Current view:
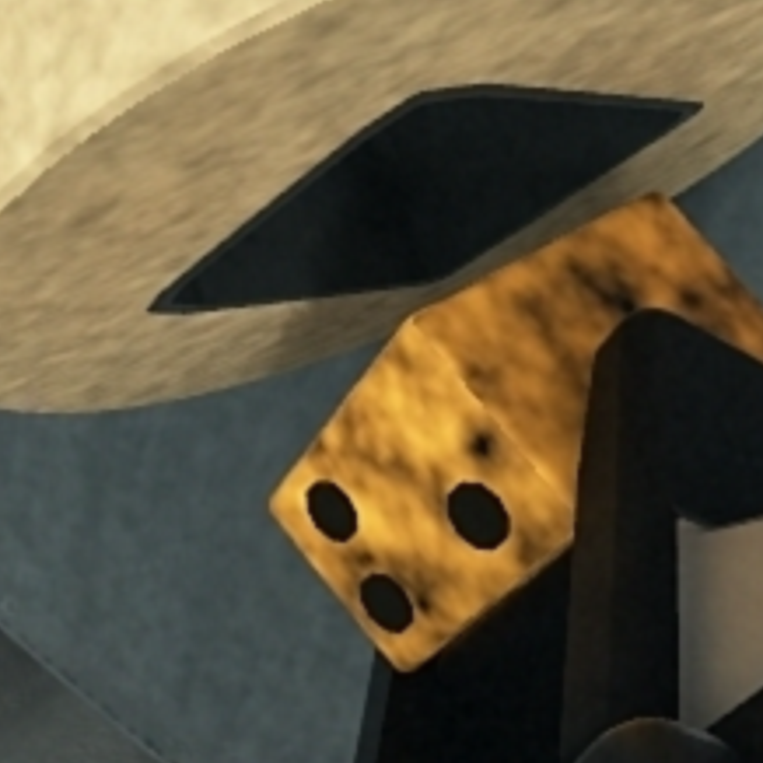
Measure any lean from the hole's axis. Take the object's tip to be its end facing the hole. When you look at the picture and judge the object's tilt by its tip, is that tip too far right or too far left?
The tip is too far left.

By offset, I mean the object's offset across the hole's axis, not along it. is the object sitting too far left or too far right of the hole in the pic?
too far left

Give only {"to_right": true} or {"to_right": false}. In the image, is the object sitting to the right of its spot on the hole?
{"to_right": false}

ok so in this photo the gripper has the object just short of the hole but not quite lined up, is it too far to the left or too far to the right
too far to the left
